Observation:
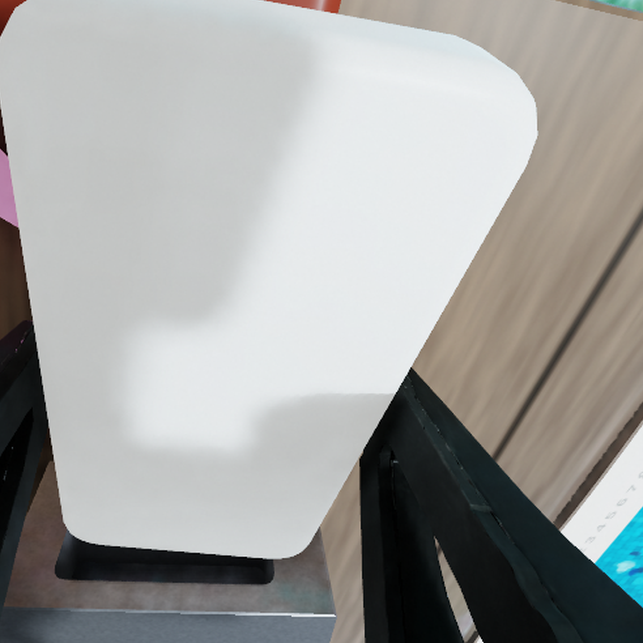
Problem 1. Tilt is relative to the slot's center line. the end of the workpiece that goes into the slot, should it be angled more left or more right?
right

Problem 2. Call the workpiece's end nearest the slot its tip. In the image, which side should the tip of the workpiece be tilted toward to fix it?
Right

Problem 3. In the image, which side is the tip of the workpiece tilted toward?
Left

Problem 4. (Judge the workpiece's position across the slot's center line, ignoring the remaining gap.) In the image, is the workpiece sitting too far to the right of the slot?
Yes

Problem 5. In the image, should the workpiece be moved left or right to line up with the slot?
Left

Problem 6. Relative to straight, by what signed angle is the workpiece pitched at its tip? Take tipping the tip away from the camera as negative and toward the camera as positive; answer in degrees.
-13°

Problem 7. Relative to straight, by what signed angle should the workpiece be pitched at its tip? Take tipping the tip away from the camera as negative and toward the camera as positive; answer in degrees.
+13°

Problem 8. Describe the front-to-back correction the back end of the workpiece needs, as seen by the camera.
Leaning away from the camera

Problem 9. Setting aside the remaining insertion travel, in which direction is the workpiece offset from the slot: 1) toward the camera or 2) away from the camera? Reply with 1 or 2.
1

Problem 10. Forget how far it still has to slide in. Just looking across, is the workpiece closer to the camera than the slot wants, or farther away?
closer

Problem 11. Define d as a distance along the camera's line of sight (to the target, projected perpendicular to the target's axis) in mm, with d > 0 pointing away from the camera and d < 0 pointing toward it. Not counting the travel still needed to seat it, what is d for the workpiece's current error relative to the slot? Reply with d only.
-5
